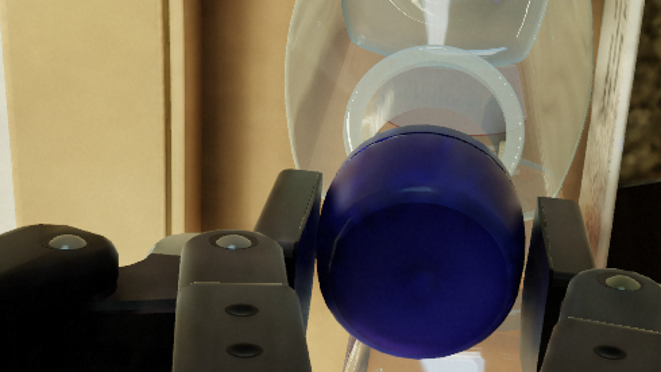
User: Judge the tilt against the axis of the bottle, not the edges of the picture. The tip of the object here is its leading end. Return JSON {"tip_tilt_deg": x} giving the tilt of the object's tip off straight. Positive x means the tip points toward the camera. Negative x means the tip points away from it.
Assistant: {"tip_tilt_deg": 4}

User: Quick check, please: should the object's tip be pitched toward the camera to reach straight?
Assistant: No

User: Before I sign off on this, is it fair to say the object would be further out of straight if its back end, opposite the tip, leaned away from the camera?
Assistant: Yes

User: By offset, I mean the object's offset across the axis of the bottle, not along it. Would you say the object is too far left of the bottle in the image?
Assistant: Yes

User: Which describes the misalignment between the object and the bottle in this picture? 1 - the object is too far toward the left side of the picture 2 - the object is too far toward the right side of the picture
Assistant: 1
